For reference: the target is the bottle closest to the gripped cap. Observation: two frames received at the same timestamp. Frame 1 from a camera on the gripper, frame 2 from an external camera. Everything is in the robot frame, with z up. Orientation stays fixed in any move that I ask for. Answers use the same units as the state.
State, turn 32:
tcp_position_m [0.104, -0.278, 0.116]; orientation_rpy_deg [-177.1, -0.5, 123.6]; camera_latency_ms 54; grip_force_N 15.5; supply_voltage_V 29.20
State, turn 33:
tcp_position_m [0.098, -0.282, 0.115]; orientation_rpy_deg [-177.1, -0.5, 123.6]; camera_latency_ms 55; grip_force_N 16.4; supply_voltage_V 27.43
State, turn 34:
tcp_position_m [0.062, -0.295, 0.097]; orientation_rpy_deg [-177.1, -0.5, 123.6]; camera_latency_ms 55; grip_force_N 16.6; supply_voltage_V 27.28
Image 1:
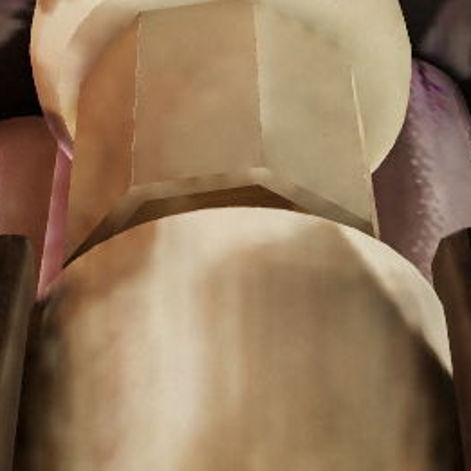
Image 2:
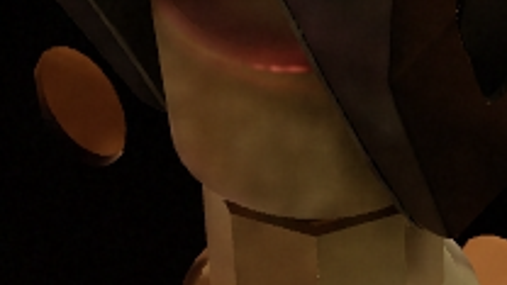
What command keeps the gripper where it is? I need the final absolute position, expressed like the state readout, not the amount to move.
[0.062, -0.295, 0.097]
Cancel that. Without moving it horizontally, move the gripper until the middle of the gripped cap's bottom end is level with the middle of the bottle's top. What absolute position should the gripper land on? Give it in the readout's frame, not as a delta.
[0.062, -0.295, 0.093]
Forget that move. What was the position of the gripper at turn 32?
[0.104, -0.278, 0.116]
